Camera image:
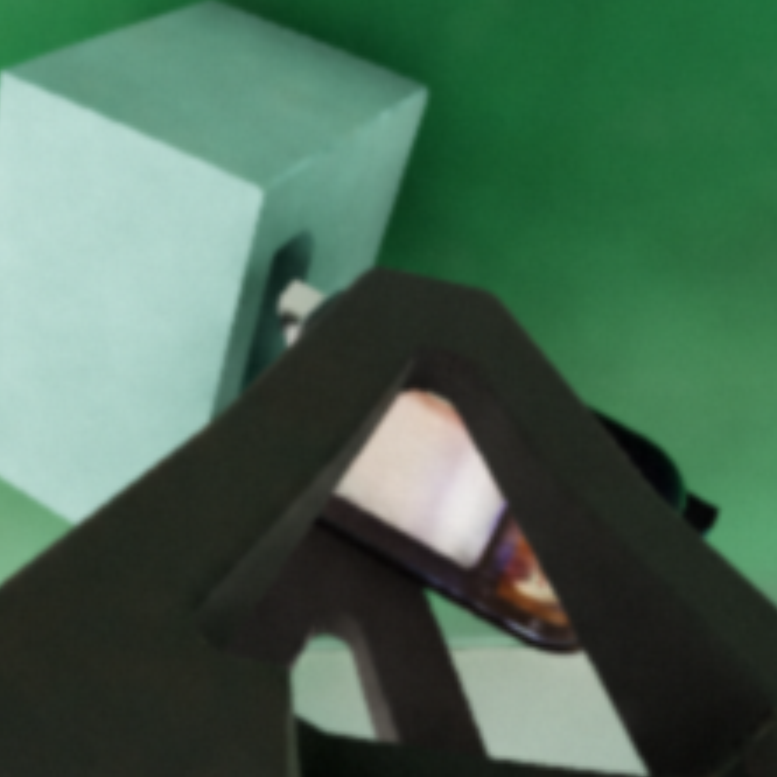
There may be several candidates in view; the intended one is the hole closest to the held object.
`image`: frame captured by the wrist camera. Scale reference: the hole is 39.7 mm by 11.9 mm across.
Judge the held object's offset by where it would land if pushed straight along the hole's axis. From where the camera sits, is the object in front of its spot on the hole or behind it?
in front
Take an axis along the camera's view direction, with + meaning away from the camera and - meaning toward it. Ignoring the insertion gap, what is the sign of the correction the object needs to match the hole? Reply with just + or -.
+
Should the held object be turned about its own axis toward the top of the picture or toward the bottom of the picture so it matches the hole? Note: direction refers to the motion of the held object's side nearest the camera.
Up
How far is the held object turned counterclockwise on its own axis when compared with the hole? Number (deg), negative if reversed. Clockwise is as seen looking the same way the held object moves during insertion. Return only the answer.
15
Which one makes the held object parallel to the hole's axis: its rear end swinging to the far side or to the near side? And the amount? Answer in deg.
0°
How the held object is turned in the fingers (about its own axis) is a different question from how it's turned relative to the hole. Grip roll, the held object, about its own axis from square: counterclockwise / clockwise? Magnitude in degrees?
9° counterclockwise
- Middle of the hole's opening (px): (263, 367)
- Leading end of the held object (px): (271, 371)
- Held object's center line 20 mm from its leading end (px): (418, 452)
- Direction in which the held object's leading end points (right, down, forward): [-0.85, -0.47, 0.23]
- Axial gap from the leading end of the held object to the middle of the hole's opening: 2.6 mm
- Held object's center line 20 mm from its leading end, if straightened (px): (420, 450)
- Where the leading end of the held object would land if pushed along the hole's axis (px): (253, 362)
